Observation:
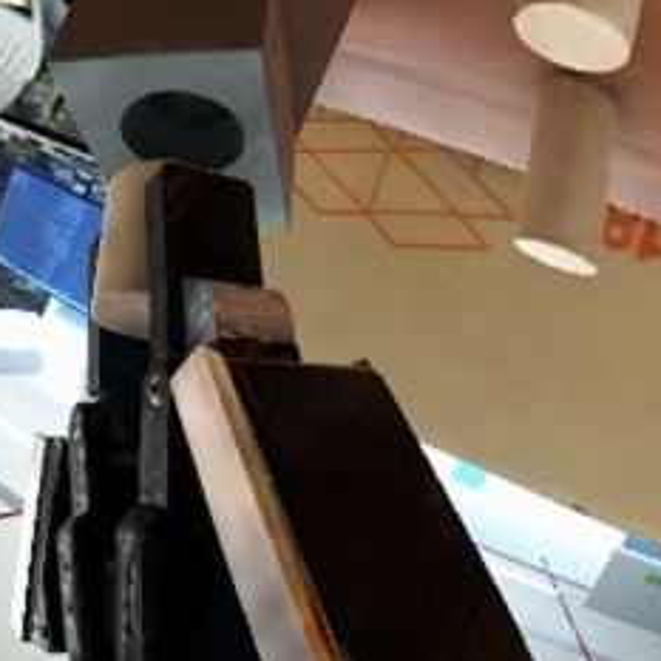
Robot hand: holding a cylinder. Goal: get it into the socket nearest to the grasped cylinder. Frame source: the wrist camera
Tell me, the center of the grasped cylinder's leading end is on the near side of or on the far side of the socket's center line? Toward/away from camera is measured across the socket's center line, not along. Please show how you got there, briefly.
Leading end at (171, 195), socket at (181, 135)
Gap along the axis ≈ 13.5 mm
Pushed straight in, it lands at (180, 149)
Its miss has a component of 13.6 px to the far side
Scale that way ≈ 2.68 px/mm
Offset = 13.6 / 2.68 = 5.1 mm
So: Far side
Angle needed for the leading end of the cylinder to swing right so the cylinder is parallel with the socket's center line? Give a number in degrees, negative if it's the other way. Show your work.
Leading end at (171, 195)
10 mm back along its center line: (167, 234)
If it were straight, that would be at (163, 233)
The difference has a component of 3.8 px right
At about 4.61 px/mm, that's 3.8 / 4.61 = 0.8 mm
Its tail end leans asin(0.8 / 10) = 5° that way, so its leading end points left
So: +5
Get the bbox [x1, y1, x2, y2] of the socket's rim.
[119, 90, 245, 174]
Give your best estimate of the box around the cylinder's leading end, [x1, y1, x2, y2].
[108, 158, 233, 227]
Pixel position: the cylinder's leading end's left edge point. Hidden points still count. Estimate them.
(107, 187)
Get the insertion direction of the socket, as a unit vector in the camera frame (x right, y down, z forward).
[0.13, -0.83, 0.54]
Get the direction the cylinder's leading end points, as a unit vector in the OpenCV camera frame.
[0.05, -0.86, 0.50]
